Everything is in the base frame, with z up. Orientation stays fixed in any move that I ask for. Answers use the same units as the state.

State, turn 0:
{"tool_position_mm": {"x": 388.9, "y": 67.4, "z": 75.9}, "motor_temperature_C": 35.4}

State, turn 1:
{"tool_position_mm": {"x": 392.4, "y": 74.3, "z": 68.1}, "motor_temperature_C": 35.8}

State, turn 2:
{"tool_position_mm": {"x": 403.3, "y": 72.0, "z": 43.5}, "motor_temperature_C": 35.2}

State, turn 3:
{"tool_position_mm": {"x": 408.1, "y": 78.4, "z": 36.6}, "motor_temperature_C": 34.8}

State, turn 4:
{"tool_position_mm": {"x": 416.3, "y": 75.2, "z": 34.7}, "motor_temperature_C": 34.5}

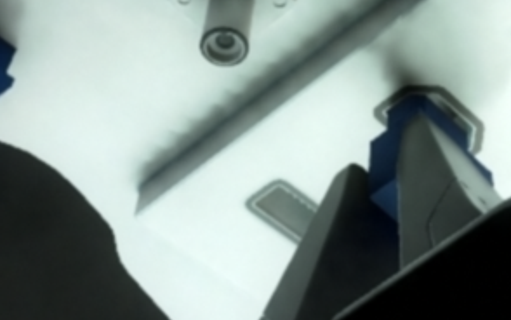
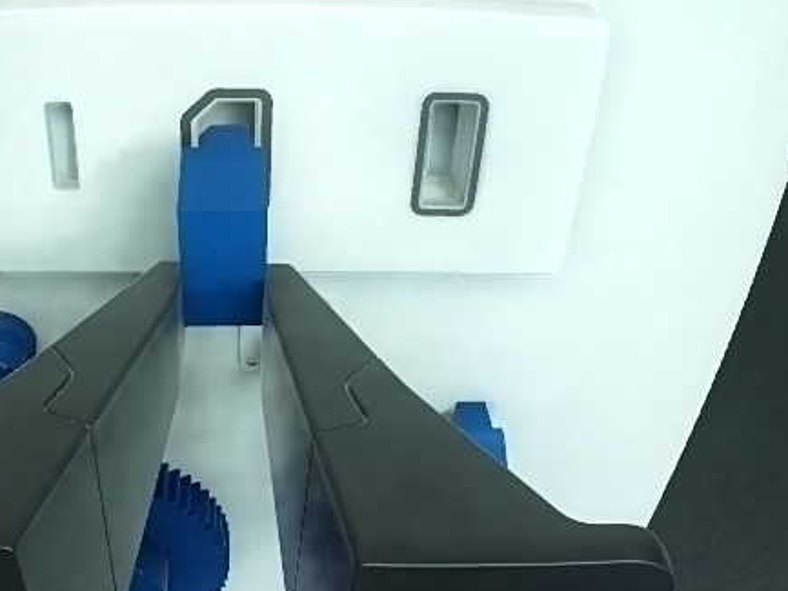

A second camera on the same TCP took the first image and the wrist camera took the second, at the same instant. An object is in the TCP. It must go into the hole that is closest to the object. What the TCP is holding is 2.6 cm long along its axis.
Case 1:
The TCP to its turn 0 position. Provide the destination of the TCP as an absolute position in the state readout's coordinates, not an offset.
{"x": 388.9, "y": 67.4, "z": 75.9}
